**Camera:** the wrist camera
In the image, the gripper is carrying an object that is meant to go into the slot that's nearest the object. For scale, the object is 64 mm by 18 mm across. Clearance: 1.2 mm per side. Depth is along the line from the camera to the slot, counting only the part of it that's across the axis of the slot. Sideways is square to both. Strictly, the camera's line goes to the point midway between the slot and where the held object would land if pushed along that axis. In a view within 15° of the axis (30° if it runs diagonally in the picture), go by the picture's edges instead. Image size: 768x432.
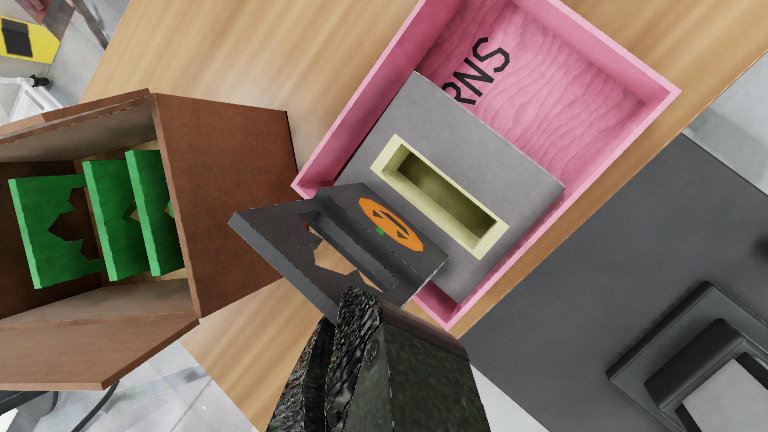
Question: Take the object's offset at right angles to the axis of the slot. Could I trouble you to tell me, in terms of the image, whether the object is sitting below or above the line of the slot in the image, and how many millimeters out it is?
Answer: Below, 6.0 mm
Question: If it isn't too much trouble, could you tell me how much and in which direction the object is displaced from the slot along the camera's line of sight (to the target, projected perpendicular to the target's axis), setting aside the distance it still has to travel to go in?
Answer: 29.5 mm away from the camera
